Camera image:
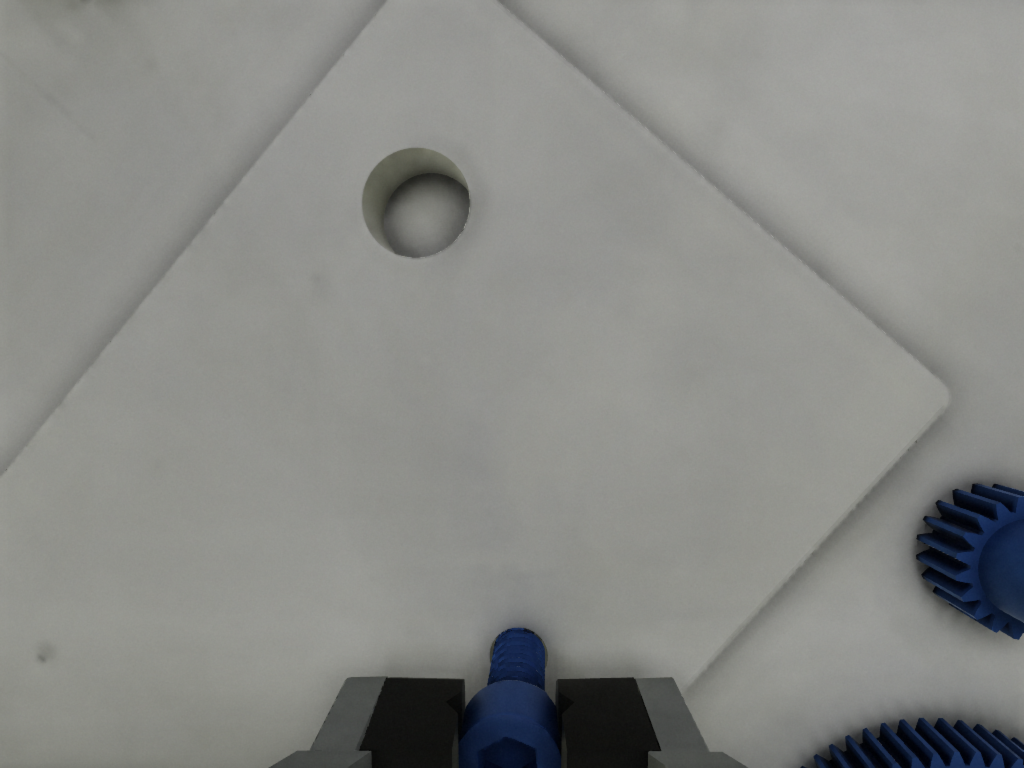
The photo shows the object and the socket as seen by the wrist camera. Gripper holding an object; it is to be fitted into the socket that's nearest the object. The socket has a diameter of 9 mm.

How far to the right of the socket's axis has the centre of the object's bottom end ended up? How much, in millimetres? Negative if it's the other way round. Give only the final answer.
0.0
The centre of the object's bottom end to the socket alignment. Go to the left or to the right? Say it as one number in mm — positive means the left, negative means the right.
0.0
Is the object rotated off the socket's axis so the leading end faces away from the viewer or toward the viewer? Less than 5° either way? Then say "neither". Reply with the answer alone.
neither
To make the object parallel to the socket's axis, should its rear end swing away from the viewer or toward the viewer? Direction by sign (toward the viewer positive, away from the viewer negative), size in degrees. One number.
1
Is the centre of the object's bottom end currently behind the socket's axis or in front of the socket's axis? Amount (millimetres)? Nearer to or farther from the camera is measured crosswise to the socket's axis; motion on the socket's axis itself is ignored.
in front, 0.9 mm
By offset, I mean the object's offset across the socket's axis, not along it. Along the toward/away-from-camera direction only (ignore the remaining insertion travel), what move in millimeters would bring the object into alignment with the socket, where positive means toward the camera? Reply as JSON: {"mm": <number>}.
{"mm": -0.9}
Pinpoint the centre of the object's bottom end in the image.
(519, 651)
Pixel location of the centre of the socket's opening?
(518, 656)
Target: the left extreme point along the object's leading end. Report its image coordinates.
(493, 648)
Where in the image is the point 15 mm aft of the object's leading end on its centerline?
(514, 704)
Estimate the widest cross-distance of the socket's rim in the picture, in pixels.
57 px
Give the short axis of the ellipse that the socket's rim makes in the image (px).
55 px
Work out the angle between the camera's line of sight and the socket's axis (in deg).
25°
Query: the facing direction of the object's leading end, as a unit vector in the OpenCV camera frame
[0.06, -0.06, 1.00]
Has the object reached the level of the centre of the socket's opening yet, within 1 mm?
yes
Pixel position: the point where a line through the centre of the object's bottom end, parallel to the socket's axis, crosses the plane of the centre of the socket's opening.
(519, 650)
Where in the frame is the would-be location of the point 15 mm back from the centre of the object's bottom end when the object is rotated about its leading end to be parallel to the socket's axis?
(514, 701)
